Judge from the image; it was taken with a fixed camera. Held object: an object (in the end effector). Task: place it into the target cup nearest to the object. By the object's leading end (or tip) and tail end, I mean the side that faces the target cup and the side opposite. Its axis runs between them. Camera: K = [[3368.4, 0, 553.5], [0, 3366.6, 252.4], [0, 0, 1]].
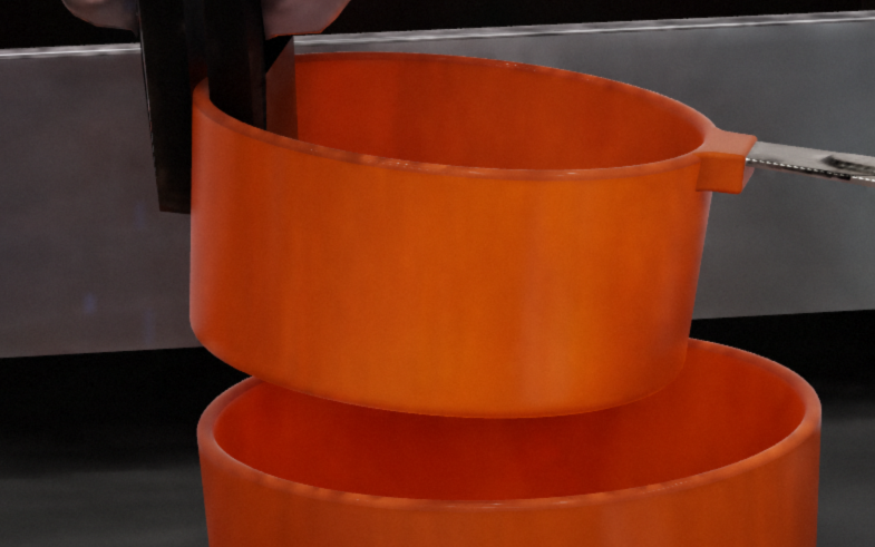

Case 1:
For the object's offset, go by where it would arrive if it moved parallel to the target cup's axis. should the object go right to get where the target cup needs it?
yes
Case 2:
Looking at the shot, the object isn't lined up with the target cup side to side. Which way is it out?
Left
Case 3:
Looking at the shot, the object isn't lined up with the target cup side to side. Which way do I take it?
Right
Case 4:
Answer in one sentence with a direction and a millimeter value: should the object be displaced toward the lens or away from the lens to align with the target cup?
It should be displaced 1 mm toward the lens.
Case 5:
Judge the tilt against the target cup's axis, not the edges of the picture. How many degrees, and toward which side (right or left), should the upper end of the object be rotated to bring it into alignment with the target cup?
7.1° to the left
